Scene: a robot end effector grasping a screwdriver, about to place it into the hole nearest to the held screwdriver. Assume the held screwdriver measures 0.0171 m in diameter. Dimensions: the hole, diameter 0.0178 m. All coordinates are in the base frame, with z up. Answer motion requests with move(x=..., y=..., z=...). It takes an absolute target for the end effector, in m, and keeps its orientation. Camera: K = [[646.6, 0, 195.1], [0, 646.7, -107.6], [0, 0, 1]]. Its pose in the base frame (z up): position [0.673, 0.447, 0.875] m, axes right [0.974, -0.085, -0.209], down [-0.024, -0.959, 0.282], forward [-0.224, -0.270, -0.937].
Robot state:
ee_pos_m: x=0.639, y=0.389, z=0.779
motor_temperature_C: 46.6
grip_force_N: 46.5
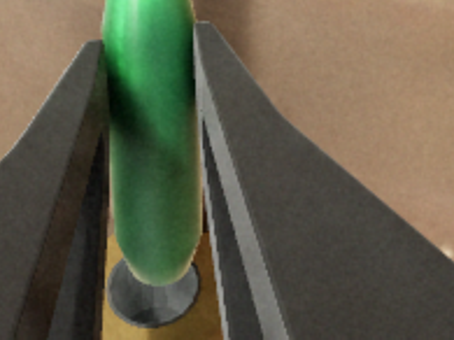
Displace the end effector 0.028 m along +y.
move(x=0.639, y=0.417, z=0.779)
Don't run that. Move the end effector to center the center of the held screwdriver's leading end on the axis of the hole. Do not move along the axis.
move(x=0.637, y=0.389, z=0.777)
